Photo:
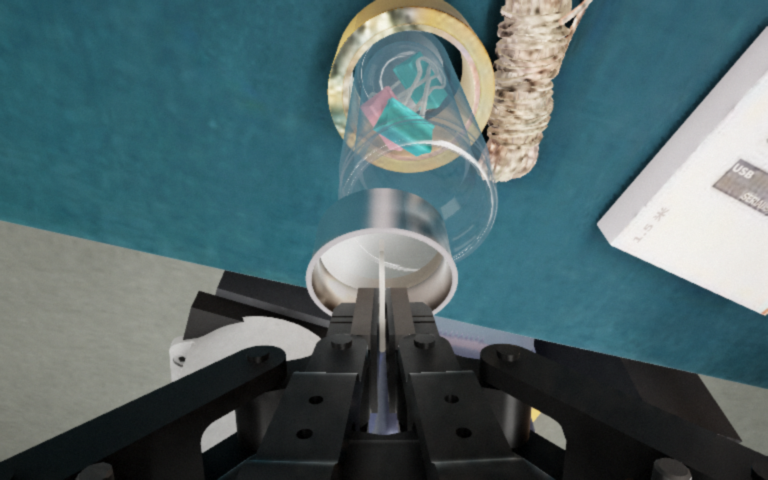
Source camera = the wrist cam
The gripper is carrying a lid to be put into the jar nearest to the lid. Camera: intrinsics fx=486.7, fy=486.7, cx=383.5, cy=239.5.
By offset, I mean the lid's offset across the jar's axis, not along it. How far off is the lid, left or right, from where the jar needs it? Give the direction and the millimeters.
14 mm left

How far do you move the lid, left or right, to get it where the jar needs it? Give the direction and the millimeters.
14 mm right

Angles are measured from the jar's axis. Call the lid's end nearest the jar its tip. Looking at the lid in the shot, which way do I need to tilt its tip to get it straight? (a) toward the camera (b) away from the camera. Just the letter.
b

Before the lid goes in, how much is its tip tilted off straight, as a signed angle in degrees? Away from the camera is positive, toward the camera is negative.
-10°

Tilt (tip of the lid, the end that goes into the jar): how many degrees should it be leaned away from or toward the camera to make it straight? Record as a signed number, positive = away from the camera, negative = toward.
10°

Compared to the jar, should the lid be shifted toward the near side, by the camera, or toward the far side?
Toward the near side, 2 mm.

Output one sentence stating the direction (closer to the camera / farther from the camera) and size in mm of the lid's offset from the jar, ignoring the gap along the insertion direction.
The lid is 2 mm farther from the camera.

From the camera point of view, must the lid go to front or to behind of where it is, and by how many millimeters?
To front, 2 mm
